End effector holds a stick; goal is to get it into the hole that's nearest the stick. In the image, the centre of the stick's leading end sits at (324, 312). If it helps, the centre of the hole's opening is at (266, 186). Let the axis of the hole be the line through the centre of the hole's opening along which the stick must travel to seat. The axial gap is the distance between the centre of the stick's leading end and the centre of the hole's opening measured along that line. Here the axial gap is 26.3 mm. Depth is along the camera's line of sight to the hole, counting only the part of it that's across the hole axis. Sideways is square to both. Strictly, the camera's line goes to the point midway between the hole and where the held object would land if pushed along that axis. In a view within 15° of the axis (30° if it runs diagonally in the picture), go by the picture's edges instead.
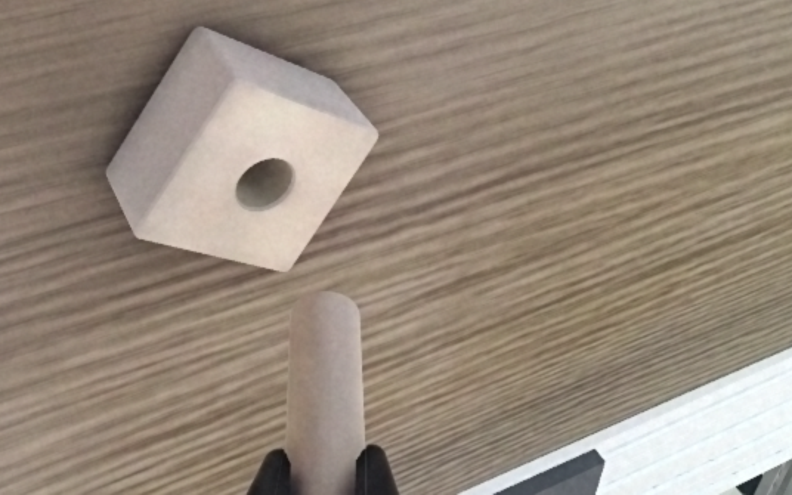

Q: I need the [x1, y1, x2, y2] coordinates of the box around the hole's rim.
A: [237, 160, 295, 211]
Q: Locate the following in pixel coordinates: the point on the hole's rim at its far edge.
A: (278, 205)
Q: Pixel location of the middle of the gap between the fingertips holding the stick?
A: (324, 464)
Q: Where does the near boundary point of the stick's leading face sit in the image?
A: (312, 290)
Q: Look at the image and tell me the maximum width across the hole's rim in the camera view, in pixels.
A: 63
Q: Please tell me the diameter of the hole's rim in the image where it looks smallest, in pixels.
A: 45
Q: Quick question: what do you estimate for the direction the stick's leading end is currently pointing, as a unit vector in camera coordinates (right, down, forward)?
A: [0.03, -0.63, 0.78]
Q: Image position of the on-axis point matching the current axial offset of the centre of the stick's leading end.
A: (346, 305)
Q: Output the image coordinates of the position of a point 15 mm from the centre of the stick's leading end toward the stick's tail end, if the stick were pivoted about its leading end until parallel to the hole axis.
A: (380, 399)
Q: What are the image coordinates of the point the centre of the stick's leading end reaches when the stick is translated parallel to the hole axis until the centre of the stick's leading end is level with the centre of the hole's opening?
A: (247, 192)
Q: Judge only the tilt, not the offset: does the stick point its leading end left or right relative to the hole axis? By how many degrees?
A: 24.1° right
